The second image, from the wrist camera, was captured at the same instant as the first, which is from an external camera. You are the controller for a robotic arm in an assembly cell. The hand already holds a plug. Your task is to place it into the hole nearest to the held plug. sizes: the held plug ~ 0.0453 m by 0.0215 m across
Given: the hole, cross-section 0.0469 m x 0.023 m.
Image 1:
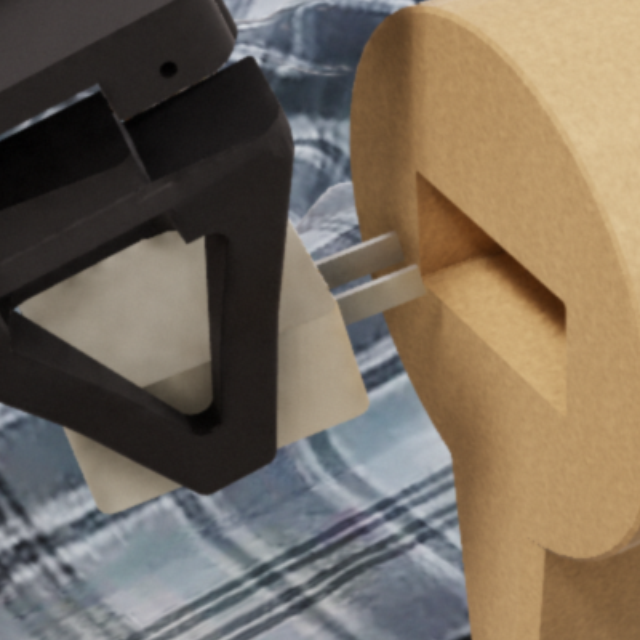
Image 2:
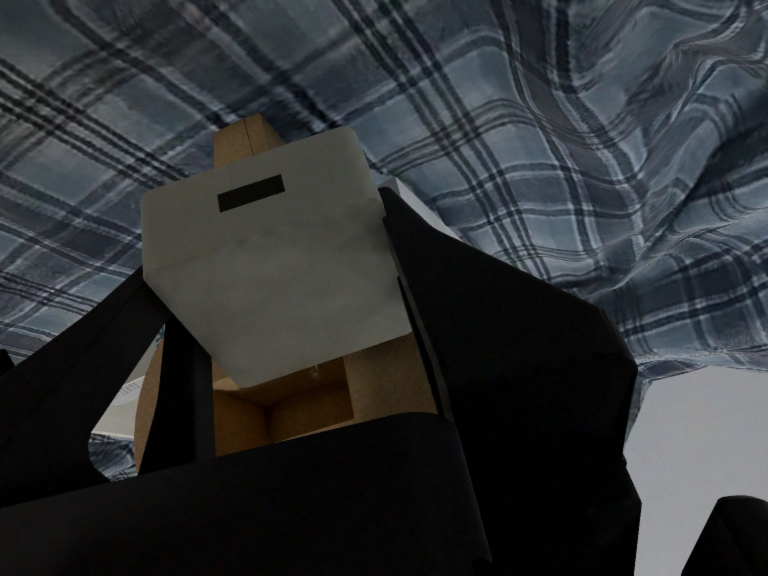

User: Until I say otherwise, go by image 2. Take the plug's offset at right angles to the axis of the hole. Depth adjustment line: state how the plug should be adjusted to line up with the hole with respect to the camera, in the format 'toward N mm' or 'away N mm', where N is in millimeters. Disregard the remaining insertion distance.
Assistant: away 13.9 mm
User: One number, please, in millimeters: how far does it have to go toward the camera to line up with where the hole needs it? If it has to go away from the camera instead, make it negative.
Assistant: -13.9 mm
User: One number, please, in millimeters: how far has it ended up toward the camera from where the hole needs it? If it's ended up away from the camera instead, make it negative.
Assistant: +13.9 mm
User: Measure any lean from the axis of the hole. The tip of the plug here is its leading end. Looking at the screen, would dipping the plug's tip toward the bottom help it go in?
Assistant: No
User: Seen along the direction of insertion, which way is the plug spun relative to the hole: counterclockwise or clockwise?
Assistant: It's spun counterclockwise.
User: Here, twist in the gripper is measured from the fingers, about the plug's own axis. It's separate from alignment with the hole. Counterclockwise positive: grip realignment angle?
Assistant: -6°
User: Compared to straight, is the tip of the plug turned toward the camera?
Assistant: No
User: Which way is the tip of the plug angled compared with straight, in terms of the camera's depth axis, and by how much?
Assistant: Away from the camera, 3°
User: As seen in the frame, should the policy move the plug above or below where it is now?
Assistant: Below
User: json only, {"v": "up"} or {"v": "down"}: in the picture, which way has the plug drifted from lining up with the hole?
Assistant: {"v": "up"}
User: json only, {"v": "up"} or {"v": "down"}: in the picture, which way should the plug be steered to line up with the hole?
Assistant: {"v": "down"}
